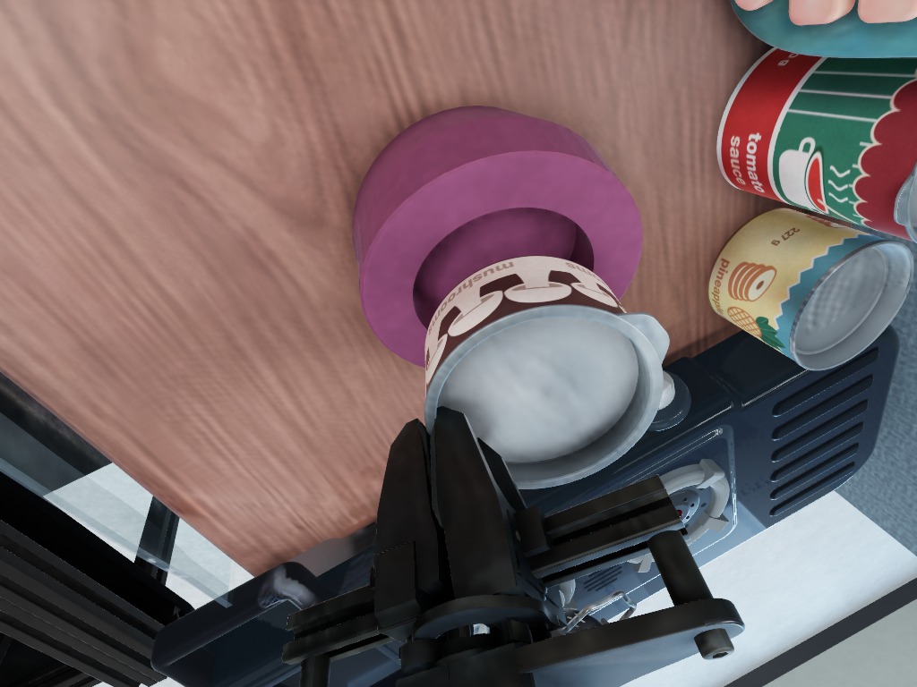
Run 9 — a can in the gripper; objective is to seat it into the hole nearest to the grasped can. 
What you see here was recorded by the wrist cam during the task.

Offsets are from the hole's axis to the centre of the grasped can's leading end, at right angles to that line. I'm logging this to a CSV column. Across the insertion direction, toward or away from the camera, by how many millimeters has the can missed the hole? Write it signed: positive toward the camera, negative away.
-1.4

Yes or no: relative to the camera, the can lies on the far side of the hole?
Yes

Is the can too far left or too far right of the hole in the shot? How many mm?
Left, 0.8 mm

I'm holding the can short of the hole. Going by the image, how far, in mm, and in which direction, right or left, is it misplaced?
0.8 mm, left

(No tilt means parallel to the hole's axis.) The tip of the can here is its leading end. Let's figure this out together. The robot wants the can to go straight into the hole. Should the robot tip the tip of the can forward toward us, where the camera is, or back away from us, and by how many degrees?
Forward toward us, 16 degrees.
